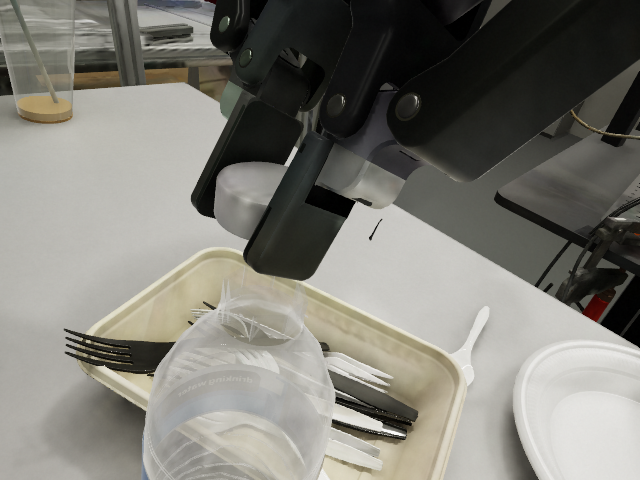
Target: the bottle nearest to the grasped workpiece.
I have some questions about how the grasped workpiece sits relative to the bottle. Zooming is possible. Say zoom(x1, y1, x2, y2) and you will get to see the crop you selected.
zoom(140, 130, 360, 350)
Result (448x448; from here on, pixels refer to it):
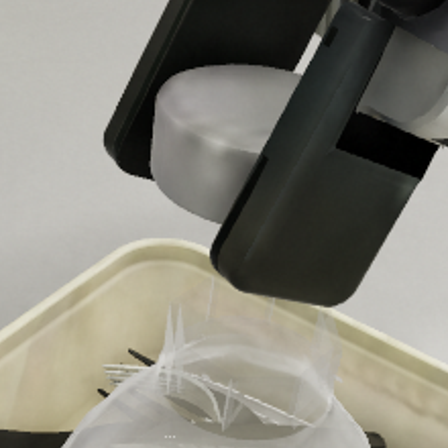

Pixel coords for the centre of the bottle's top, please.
(256, 325)

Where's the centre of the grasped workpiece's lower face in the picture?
(255, 180)

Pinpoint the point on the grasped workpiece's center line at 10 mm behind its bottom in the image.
(264, 117)

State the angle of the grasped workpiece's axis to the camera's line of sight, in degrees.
62 degrees

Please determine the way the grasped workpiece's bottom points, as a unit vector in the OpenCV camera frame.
[-0.19, 0.85, 0.49]

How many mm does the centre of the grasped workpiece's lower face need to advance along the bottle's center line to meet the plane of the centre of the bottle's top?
12.3 mm

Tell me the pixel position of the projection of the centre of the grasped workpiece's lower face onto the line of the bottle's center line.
(270, 253)

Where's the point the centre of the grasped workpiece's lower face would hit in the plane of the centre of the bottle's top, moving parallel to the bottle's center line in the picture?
(243, 249)

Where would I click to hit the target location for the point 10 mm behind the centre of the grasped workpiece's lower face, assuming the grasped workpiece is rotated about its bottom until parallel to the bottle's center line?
(265, 119)

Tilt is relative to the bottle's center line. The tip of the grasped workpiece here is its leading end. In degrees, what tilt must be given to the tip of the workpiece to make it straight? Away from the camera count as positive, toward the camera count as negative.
+3°

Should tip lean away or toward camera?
away

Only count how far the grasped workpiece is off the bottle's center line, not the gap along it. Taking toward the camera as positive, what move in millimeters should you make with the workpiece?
16.9 mm

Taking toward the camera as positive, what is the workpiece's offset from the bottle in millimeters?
-16.9 mm

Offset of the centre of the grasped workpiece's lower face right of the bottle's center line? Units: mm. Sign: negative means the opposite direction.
-3.9

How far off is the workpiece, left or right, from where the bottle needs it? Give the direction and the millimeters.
3.9 mm left

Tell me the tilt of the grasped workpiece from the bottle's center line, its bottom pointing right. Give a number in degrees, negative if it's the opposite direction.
+1

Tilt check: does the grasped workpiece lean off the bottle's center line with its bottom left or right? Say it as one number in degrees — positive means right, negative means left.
+1
